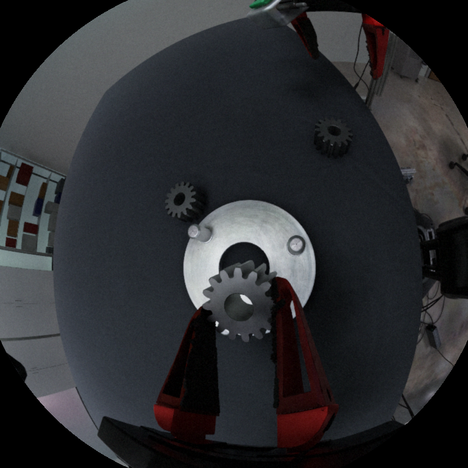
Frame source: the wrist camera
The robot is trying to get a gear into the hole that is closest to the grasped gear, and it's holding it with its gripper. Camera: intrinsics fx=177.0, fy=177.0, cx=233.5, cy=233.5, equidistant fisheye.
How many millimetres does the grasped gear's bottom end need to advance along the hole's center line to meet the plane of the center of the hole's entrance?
Hard to tell from this far: about 48 to 66 mm. A closer look would settle it.
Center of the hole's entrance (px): [243, 268]
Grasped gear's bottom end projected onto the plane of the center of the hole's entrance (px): [264, 283]
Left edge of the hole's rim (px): [218, 268]
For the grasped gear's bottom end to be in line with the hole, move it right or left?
Left
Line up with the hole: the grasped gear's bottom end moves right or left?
Left
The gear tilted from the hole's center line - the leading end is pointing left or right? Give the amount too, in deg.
Right, 2°
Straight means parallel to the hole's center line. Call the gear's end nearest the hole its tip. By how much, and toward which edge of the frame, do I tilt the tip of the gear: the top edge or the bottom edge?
8° toward the bottom edge
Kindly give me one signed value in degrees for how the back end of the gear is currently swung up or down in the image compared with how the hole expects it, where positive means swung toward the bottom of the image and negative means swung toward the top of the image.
+8°
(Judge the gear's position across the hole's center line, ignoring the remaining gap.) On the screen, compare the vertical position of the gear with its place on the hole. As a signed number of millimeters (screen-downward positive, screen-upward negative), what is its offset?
+14.4 mm
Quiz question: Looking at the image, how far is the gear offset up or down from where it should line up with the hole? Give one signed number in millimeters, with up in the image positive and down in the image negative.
-14.4 mm
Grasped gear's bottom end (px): [251, 293]
